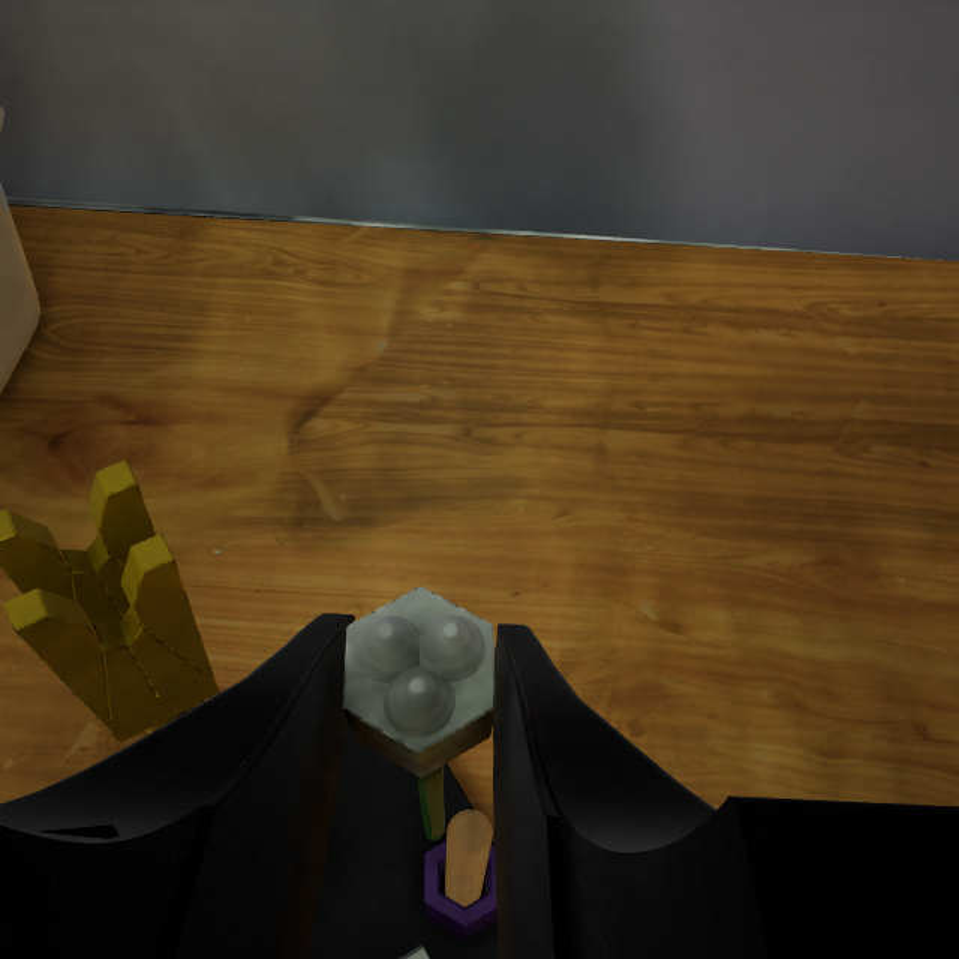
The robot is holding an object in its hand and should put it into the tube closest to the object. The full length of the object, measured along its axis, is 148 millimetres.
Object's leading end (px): [434, 832]
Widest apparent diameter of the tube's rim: 39 px
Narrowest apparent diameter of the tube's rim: 38 px
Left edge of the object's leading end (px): [426, 832]

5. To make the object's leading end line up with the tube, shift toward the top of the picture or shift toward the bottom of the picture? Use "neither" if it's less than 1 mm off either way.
Up

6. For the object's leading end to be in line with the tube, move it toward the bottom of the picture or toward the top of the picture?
Up
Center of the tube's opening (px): [469, 832]

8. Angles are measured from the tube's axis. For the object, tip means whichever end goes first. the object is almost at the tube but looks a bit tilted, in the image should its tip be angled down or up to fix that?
its tip should be angled down.

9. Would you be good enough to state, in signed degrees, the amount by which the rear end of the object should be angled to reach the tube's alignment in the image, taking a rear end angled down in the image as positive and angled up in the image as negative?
-6°

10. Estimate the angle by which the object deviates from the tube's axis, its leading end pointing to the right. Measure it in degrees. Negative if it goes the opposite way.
1

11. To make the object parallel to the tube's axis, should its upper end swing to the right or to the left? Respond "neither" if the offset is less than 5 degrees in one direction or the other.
neither
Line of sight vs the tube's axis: 15 degrees
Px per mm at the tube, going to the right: 3.6
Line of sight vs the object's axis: 8 degrees
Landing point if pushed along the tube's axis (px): [434, 855]
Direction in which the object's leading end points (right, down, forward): [-0.03, 0.47, 0.88]
